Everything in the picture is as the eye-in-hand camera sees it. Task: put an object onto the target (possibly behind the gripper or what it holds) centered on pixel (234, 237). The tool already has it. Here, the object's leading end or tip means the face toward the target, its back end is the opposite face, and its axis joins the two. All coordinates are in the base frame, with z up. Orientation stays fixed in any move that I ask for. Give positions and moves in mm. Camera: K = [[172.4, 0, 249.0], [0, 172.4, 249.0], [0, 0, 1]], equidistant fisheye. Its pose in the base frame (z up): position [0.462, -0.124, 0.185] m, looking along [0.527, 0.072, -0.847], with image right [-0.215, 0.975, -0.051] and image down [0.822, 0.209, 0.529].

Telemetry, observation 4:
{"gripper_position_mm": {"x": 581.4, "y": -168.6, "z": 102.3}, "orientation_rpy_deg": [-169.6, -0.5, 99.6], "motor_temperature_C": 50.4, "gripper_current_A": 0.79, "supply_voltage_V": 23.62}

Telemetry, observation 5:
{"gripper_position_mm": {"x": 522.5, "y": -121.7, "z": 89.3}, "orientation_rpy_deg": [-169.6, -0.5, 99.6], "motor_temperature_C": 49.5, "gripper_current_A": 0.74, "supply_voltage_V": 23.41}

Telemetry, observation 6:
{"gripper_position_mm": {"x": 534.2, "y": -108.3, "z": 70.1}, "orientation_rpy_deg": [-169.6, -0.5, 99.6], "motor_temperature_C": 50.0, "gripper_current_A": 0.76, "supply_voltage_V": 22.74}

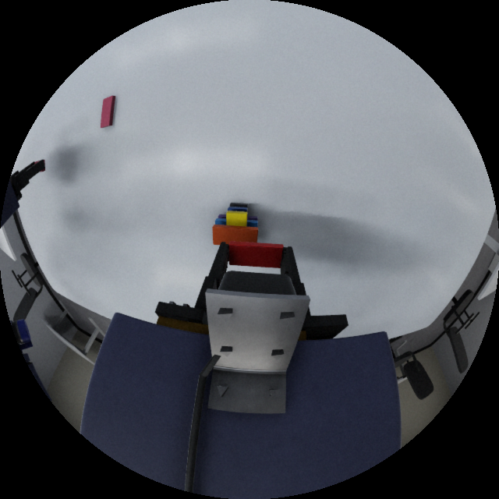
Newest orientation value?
[-169.6, -0.5, 99.6]

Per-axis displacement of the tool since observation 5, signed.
{"x": 11.7, "y": 13.4, "z": -19.2}

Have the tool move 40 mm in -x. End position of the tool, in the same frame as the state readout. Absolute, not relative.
{"x": 494.2, "y": -108.3, "z": 70.1}

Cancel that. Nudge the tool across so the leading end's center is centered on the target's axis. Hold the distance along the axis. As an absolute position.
{"x": 538.1, "y": -128.5, "z": 70.1}
